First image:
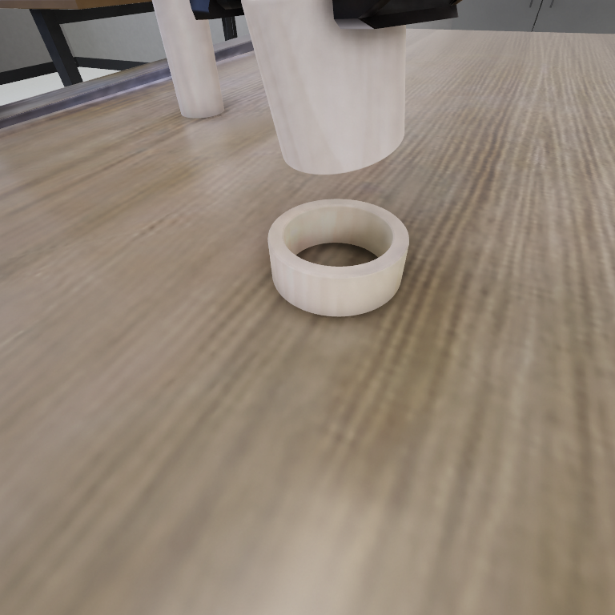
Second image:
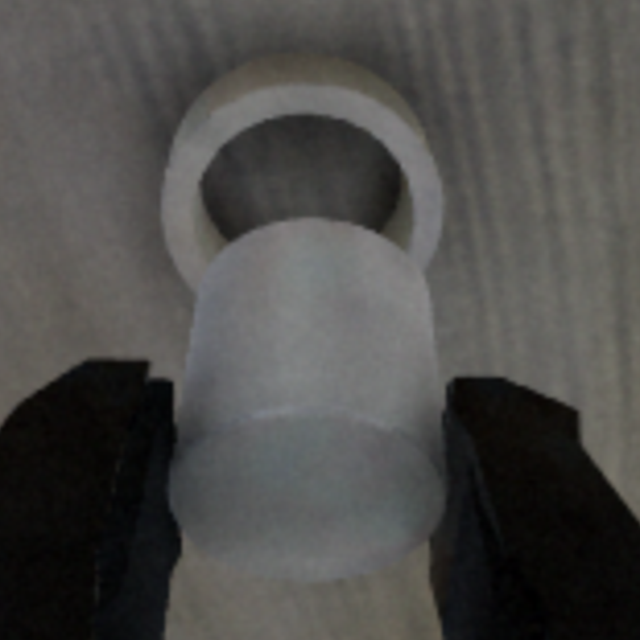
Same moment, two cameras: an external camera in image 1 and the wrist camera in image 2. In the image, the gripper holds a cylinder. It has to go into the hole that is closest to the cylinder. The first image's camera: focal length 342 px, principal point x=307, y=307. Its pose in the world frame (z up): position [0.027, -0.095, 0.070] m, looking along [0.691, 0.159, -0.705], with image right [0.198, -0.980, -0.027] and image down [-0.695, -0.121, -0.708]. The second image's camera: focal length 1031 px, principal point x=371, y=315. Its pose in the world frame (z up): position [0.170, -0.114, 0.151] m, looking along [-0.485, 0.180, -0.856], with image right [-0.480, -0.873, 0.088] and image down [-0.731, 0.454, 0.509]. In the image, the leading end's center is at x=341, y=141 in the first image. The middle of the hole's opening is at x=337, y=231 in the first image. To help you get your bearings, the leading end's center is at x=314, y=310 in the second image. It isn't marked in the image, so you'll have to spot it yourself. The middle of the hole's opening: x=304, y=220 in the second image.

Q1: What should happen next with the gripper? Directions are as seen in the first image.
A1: Tilt the cylinder's back end 9.5° right and 7.1° away from the camera, pivoting on its leading end. Then slide it straight in.
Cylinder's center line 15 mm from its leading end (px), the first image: x=332, y=69
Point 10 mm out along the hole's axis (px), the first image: x=339, y=199
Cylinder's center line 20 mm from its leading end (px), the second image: x=310, y=431
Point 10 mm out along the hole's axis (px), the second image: x=306, y=251
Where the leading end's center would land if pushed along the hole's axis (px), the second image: x=307, y=223
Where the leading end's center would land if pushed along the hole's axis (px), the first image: x=337, y=232
